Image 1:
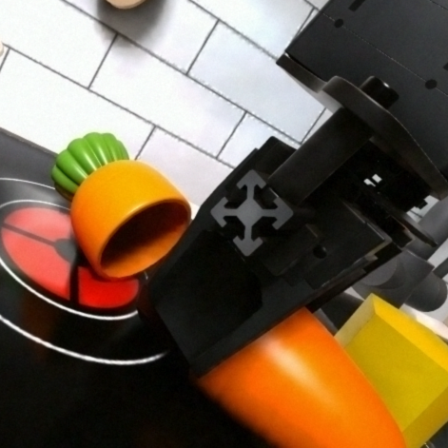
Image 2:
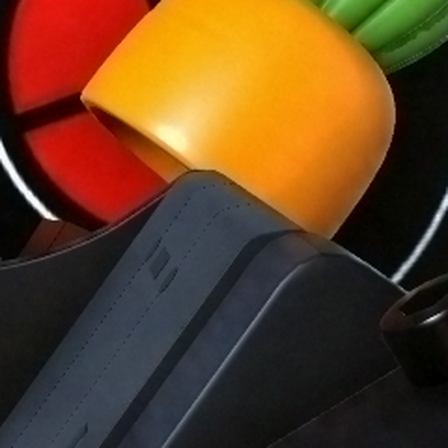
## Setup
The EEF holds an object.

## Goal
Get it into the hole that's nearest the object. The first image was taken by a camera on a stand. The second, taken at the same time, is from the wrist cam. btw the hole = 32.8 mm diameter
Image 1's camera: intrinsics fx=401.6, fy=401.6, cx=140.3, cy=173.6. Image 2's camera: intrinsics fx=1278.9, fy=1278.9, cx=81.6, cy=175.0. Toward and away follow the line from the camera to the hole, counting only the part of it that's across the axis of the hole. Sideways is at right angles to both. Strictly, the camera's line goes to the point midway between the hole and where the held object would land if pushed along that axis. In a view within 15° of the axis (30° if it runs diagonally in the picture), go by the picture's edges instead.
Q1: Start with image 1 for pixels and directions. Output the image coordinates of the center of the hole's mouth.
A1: (146, 241)
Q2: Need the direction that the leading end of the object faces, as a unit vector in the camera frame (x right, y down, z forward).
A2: [-0.66, -0.48, 0.58]
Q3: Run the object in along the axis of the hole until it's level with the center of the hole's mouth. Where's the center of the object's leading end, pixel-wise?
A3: (150, 245)
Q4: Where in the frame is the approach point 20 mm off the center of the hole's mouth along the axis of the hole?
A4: (182, 289)
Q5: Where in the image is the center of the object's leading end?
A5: (174, 277)
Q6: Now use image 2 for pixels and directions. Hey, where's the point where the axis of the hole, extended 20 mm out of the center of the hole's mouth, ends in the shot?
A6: (94, 304)
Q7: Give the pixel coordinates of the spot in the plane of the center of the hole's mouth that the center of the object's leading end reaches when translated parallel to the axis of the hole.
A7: (209, 203)
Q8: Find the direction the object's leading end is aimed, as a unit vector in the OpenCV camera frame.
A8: [0.55, -0.81, 0.21]
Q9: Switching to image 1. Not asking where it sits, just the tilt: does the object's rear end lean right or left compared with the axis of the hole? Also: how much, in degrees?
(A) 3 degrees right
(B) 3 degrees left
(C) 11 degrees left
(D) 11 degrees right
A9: D
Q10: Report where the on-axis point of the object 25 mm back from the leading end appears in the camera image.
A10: (238, 334)
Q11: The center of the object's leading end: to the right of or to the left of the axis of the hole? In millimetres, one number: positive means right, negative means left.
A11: +0.2
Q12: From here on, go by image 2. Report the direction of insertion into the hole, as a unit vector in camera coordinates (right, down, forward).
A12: [0.63, -0.78, 0.04]
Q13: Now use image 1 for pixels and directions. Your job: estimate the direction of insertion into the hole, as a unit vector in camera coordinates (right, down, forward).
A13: [-0.52, -0.62, 0.59]
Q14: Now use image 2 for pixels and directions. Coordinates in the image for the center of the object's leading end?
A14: (144, 284)
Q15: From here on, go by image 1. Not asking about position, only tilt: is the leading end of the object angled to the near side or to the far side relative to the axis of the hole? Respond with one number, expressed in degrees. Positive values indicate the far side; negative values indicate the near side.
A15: +2
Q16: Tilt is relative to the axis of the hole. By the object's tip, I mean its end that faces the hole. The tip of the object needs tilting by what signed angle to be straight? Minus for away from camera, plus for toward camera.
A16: +2°
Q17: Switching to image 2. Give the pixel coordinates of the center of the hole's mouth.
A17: (189, 185)
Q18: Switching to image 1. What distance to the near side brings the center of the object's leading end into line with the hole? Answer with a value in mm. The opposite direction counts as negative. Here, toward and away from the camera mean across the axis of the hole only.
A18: +4.3
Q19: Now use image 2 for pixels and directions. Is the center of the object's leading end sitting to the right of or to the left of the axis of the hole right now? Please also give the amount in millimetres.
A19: 3.5 mm right
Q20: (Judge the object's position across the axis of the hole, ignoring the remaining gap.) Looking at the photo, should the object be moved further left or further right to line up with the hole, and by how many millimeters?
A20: Further left, 3.5 mm
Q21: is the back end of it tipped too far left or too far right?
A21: right
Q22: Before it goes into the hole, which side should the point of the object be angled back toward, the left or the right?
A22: It should be angled back toward the right.
